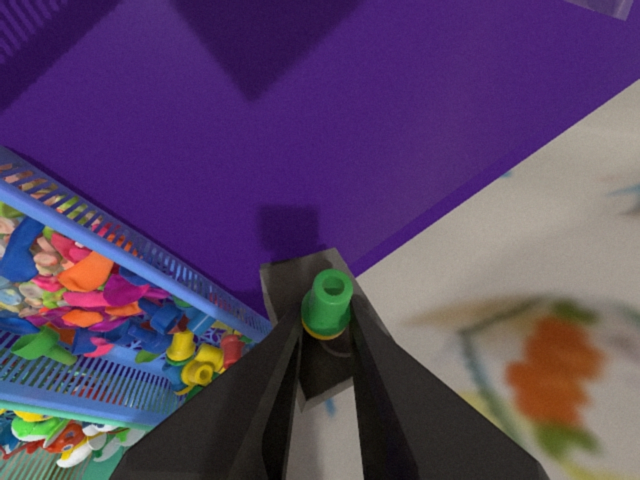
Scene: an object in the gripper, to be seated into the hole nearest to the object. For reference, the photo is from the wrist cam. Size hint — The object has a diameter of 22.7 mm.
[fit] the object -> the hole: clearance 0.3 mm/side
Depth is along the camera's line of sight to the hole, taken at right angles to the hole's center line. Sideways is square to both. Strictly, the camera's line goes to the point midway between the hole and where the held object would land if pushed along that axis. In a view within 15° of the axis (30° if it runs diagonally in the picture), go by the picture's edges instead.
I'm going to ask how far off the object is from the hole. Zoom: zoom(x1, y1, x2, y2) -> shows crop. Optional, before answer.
zoom(260, 210, 410, 360)
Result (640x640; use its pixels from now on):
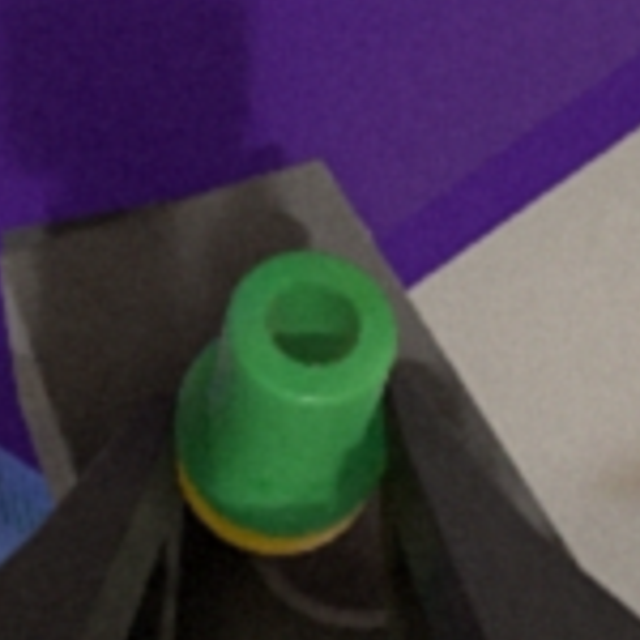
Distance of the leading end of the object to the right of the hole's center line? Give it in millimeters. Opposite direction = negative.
-10.0
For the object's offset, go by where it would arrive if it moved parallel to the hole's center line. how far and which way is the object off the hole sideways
10.0 mm left
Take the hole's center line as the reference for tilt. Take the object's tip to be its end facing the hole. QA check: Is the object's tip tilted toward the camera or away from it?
The tip is tilted 4° away from the camera.
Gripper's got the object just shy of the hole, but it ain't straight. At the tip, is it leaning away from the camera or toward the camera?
Away
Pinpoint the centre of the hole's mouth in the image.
[349, 504]
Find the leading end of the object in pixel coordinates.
[275, 451]
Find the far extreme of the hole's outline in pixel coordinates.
[378, 417]
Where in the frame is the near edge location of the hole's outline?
[317, 603]
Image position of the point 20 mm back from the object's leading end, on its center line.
[297, 376]
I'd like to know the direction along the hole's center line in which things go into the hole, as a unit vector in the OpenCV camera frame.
[-0.10, 0.66, 0.74]
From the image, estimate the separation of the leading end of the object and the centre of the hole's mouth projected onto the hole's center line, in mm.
6.7
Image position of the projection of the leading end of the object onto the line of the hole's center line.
[360, 481]
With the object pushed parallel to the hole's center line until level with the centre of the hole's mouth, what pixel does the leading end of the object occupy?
[268, 475]
